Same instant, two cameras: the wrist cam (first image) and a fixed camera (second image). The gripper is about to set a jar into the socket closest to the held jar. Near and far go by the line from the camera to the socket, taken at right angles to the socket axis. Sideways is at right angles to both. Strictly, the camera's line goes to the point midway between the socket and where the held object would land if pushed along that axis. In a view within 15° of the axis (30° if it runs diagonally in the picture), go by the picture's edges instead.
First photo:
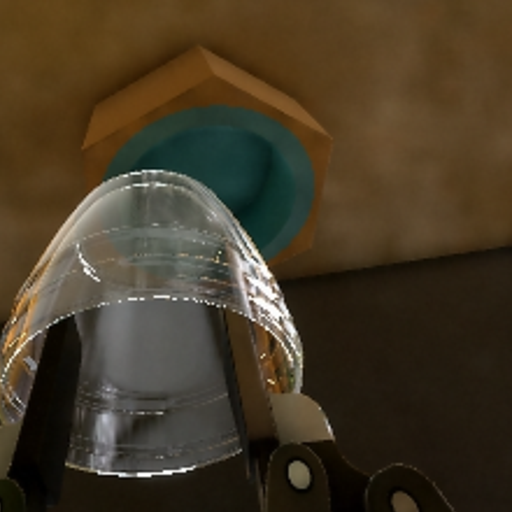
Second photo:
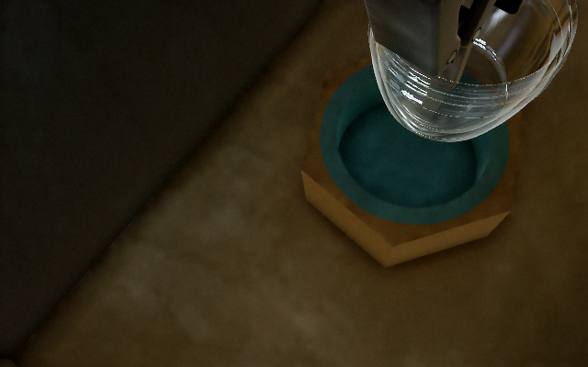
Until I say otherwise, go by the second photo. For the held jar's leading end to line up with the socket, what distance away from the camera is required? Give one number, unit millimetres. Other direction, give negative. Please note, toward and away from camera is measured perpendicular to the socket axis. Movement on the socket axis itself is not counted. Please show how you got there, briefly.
The second photo: leading end at (443, 88), socket at (413, 135)
The first photo: leading end at (152, 231), socket at (208, 205)
Let g be the gap along the axis, d the offset away from the second photo's camera, and s the offset to the right in the second photo
s ≈ 7.7 mm
In the second photo it looks 27.8 mm out along the axis: 0.46 g + 0.89 d - 0.03 s = 27.8
In the first photo it looks 5.3 mm out along the axis: 0.64 g + 0.13 d - 0.76 s = 5.3
Solving: g = 12.3 mm, d = 25.1 mm
=> -25.1
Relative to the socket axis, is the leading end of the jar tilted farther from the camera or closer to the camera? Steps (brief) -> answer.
If it were straight, the jar would be seen about 33° from end-on
It's seen about 34° from end-on
Its rear end leans 34 - 33 = 1° farther from the camera, so its leading end points closer to the camera
=> Closer
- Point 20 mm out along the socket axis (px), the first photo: (216, 235)
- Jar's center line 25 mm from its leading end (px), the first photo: (151, 279)
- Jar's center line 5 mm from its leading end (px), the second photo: (445, 83)
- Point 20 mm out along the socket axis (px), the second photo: (418, 117)
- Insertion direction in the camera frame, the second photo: [0.08, 0.36, 0.93]
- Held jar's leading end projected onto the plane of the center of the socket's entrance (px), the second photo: (439, 100)
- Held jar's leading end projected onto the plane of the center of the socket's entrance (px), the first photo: (152, 213)
